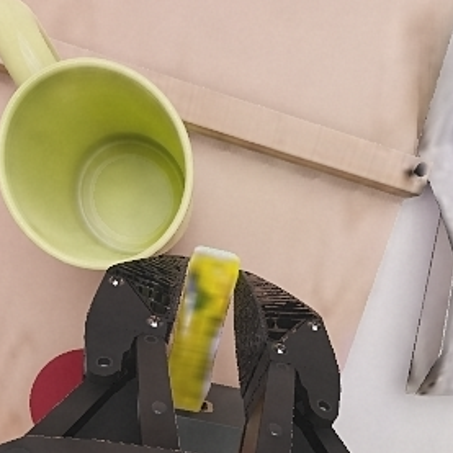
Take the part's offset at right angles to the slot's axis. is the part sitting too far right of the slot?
no
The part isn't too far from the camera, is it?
No, it isn't.
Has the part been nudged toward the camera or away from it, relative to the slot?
Toward it
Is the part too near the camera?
Yes
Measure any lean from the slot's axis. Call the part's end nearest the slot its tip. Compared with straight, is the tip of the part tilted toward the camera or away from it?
The tip is tilted 15° away from the camera.
